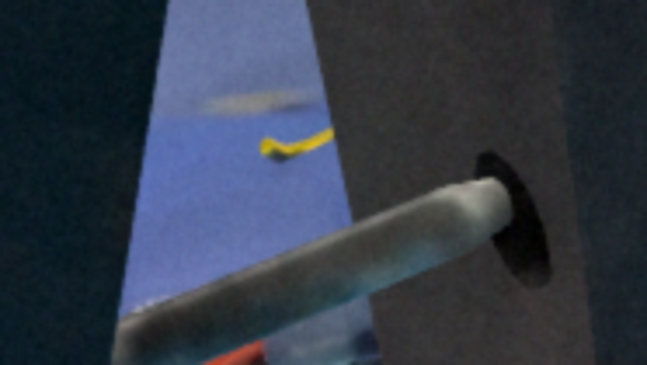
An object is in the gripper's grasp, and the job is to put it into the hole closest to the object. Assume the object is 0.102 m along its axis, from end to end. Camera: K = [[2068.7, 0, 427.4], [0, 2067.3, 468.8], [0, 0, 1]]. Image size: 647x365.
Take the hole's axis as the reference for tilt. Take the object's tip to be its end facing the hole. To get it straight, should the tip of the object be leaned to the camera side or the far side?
Lean it 12.1° to the camera side.

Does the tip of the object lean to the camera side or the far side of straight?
It leans to the far side, by 12.1°.

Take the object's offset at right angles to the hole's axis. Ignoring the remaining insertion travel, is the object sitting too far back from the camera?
No.

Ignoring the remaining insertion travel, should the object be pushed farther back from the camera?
Yes.

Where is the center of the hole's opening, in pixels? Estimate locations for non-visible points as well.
[512, 222]

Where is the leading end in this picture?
[497, 201]

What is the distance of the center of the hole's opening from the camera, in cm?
14.4 cm

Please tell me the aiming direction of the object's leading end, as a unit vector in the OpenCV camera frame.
[0.78, -0.41, 0.47]

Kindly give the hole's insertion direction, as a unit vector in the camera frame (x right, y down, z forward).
[0.87, -0.40, 0.27]

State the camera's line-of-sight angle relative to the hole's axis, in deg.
69.2°

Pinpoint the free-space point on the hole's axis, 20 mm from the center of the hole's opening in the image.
[252, 334]

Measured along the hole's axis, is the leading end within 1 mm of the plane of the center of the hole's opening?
Yes

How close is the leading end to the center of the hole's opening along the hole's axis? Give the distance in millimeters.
1.0 mm

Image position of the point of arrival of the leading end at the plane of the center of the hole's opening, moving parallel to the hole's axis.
[509, 195]
